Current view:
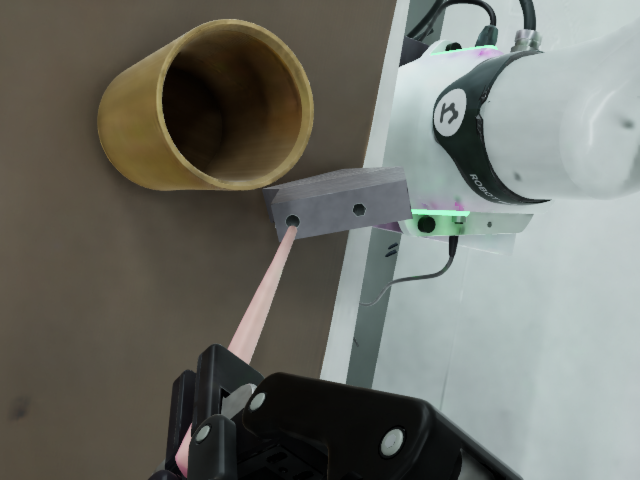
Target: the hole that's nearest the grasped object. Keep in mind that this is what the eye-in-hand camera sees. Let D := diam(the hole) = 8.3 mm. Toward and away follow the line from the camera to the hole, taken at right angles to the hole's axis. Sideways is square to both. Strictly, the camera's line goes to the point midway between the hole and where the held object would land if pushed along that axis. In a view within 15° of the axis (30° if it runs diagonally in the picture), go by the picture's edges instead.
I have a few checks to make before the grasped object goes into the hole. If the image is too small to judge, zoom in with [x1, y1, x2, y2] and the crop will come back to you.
[260, 160, 360, 260]
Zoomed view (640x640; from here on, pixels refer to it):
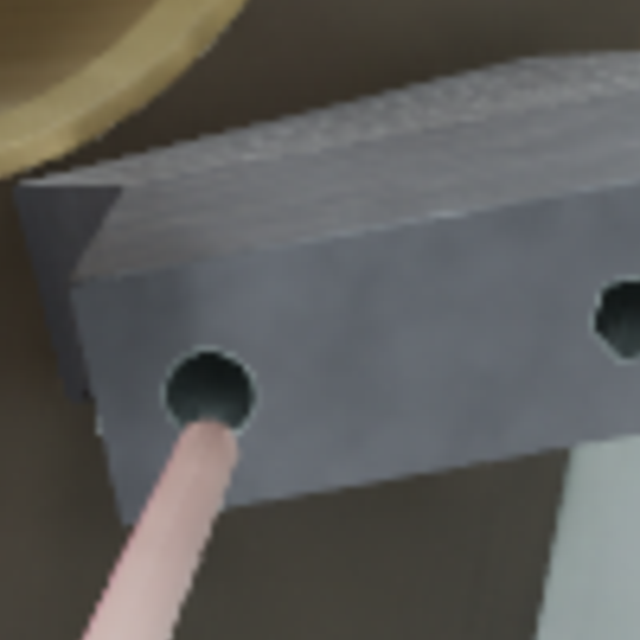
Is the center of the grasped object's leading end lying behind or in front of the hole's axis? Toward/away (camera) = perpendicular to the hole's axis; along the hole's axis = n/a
in front
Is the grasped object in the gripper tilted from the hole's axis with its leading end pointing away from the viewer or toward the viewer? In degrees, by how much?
away, 1°
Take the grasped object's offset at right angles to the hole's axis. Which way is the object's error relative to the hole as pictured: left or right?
Right
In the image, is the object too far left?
No
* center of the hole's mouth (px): (210, 395)
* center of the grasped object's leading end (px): (209, 446)
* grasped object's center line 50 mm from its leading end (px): (136, 616)
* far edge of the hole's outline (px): (193, 434)
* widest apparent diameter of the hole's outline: 89 px
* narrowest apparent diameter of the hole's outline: 85 px
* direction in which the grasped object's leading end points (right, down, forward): [0.07, -0.27, 0.96]
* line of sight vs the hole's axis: 16°
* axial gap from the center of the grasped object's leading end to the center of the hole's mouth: 42 mm
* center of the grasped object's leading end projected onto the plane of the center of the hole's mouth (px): (259, 325)
